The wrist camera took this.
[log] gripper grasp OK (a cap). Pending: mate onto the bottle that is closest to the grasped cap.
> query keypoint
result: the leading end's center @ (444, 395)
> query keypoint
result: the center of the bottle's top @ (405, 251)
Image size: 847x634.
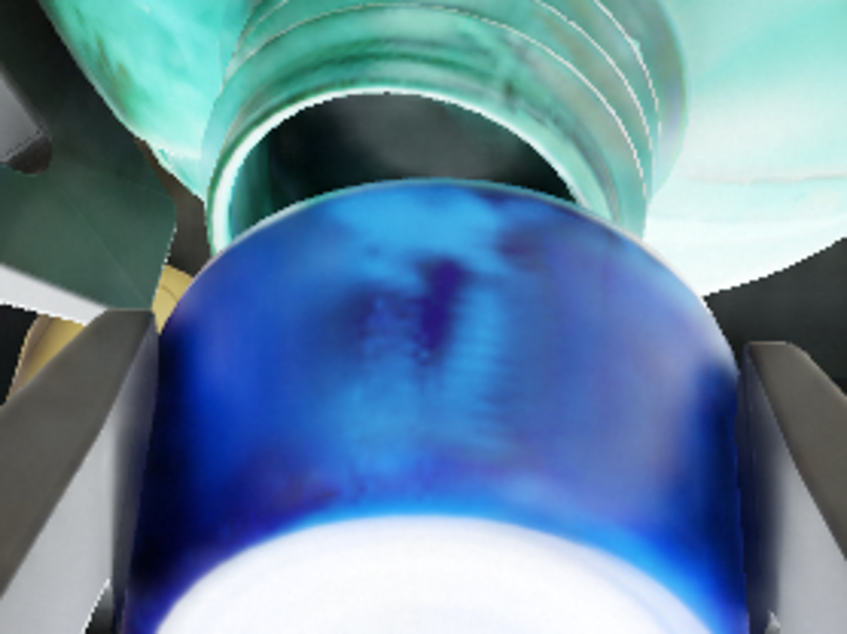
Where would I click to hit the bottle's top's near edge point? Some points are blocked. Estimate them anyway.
(444, 84)
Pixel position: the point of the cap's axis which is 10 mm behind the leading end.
(438, 537)
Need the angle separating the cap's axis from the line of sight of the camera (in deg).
48
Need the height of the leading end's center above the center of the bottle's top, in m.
0.0120
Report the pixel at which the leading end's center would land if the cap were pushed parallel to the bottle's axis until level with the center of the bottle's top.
(473, 261)
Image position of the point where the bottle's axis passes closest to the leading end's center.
(369, 383)
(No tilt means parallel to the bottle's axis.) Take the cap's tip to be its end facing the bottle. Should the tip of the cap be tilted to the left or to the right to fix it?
The tip should be tilted to the right.
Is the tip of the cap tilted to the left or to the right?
The tip is tilted to the left.
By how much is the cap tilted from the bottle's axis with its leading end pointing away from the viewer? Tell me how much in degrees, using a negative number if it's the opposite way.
-2
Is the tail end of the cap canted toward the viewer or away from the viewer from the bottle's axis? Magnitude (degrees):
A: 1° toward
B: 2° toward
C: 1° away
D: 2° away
D
